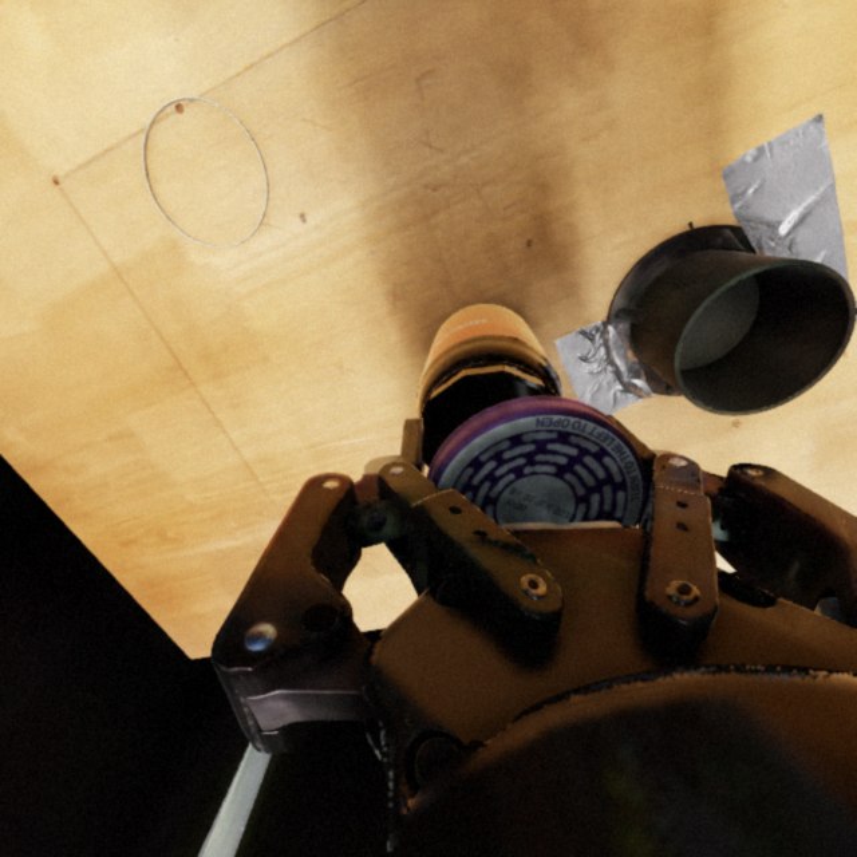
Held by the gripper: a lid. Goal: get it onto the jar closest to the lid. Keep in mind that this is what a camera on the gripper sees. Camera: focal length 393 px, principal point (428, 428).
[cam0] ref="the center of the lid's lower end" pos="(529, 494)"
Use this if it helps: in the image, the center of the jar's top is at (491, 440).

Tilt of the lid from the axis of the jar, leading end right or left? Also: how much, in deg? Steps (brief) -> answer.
Leading end at (529, 494)
10 mm back along its center line: (537, 513)
If it were straight, that would be at (533, 514)
The difference has a component of 4.1 px right
At about 3.47 px/mm, that's 4.1 / 3.47 = 1.2 mm
Its tail end leans asin(1.2 / 10) = 7° that way, so its leading end points left
Answer: 7° left
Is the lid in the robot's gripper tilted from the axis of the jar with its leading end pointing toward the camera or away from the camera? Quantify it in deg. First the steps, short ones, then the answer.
If it were straight, the lid would be seen about 37° from end-on
It's seen about 37° from end-on
Its tail end leans 37 - 37 = 0°
Answer: 0°
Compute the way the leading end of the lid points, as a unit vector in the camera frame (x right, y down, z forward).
[-0.01, -0.41, 0.91]
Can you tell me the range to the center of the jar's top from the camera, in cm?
16.4 cm
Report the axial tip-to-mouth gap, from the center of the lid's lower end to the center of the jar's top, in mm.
38.8
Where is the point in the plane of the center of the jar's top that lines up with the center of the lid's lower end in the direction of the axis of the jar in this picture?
(516, 437)
